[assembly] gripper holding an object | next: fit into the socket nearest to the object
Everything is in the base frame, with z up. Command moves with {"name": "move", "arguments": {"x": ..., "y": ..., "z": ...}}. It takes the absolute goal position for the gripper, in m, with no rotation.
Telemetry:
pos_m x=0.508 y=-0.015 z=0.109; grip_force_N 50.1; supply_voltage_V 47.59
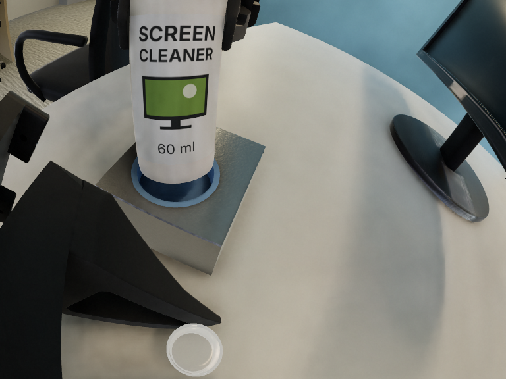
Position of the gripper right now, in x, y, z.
x=0.508 y=-0.015 z=0.109
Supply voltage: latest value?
47.59 V
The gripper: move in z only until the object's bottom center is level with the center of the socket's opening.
{"name": "move", "arguments": {"x": 0.508, "y": -0.015, "z": 0.103}}
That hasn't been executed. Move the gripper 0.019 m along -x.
{"name": "move", "arguments": {"x": 0.489, "y": -0.015, "z": 0.109}}
